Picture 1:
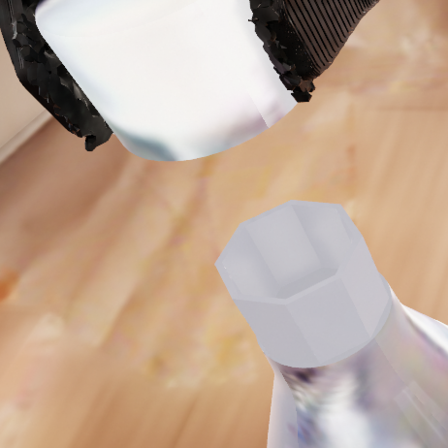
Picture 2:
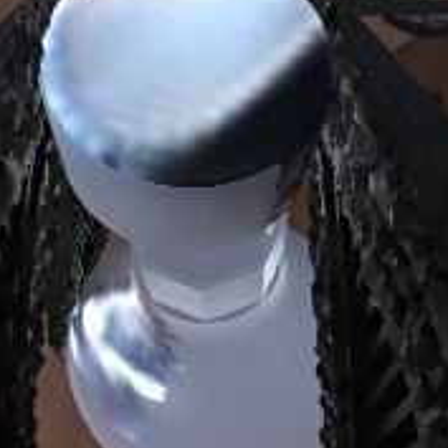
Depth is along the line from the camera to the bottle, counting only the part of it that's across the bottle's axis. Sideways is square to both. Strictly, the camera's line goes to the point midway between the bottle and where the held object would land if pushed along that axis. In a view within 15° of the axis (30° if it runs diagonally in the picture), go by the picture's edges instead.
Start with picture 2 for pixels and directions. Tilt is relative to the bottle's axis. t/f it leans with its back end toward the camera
true
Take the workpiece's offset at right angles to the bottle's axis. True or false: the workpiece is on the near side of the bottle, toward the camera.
True
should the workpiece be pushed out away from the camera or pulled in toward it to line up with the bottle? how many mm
pushed out away from the camera, 3.2 mm
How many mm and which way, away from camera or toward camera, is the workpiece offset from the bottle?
3.2 mm toward the camera.
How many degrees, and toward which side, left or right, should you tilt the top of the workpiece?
4 degrees, left
